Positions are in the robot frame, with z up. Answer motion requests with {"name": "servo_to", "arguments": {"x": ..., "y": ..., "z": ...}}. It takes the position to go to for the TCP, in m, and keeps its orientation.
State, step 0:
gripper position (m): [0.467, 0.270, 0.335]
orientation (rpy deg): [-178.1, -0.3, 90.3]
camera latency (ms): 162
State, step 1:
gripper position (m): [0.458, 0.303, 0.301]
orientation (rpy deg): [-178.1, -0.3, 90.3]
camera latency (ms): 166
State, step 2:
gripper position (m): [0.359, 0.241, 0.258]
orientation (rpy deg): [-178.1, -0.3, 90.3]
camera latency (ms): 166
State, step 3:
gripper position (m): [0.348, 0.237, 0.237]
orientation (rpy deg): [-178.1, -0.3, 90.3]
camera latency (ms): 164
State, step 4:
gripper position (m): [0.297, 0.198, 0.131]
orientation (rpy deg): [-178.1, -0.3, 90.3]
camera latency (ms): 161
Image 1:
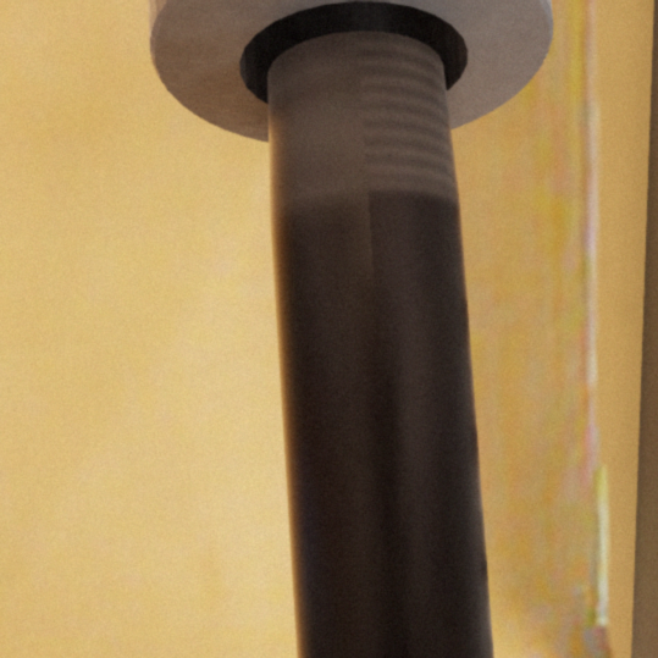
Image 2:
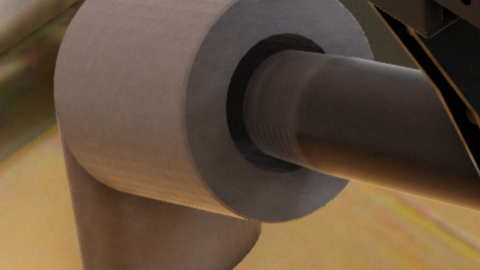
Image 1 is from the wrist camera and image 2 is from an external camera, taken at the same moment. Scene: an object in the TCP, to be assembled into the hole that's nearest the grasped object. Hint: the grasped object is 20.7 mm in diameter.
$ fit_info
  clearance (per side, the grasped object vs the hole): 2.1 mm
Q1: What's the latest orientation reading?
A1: [-178.1, -0.3, 90.3]
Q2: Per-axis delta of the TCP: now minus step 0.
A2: [-0.170, -0.072, -0.204]
